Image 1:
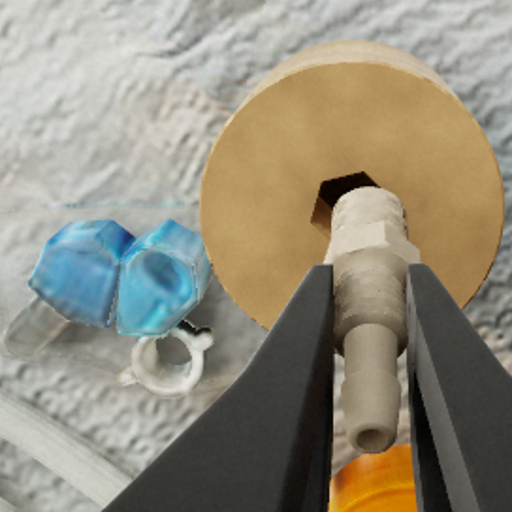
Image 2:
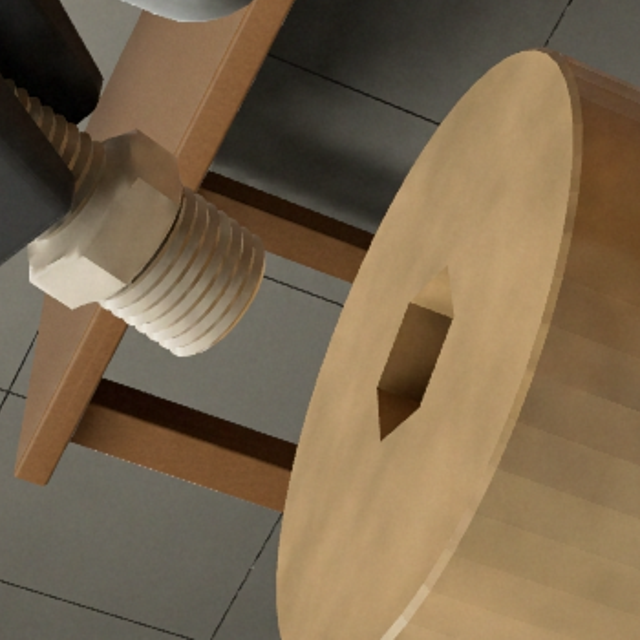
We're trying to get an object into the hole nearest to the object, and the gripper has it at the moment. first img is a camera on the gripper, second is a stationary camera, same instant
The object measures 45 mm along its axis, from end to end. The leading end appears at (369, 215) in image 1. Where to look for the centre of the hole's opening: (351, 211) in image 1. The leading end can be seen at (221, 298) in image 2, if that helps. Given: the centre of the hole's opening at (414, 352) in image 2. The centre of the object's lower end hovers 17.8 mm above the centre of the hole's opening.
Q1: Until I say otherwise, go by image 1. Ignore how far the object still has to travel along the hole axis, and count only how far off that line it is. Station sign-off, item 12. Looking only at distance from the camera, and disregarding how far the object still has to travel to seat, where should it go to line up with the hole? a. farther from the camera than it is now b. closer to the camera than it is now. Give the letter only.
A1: a
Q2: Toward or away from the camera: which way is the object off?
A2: Toward the camera
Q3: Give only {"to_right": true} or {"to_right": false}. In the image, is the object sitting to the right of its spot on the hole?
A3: {"to_right": true}
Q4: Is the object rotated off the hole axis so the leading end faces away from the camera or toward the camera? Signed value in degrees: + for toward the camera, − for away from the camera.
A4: +19
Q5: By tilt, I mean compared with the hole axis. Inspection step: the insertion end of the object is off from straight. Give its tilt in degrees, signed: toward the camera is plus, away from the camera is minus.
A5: 19°
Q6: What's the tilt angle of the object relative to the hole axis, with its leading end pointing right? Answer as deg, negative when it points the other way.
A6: +1
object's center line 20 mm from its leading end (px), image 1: (370, 296)
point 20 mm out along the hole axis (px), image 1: (351, 248)
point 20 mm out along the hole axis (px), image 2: (216, 280)
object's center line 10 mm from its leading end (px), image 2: (138, 241)
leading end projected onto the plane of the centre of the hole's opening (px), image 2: (391, 360)
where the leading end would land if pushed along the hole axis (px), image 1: (368, 186)
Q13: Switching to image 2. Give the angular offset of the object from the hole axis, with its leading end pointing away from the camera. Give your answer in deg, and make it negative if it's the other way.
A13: +14
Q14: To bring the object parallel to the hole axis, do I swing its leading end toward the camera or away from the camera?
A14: toward
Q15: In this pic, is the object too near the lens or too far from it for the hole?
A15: Too far
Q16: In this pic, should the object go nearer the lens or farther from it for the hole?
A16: Nearer
